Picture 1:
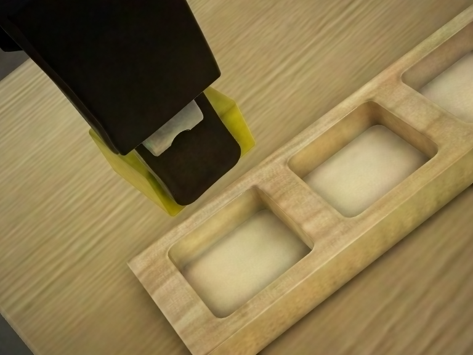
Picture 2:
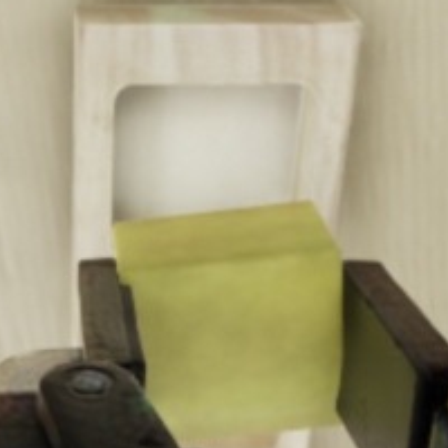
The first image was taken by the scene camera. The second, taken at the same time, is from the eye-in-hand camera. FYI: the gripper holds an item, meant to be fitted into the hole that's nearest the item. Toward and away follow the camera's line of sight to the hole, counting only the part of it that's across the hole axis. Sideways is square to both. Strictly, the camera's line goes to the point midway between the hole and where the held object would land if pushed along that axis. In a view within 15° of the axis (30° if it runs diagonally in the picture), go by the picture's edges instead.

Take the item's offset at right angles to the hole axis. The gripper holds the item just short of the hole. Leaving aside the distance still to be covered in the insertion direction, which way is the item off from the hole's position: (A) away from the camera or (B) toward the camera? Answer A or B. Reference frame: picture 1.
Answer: B
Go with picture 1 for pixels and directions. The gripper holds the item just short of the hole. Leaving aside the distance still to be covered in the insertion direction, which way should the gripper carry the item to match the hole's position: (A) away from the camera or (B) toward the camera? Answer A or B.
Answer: A
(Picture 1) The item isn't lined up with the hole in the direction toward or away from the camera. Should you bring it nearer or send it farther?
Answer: Farther
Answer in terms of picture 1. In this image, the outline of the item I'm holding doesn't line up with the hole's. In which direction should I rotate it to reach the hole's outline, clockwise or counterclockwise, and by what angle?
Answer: Clockwise, 8°.
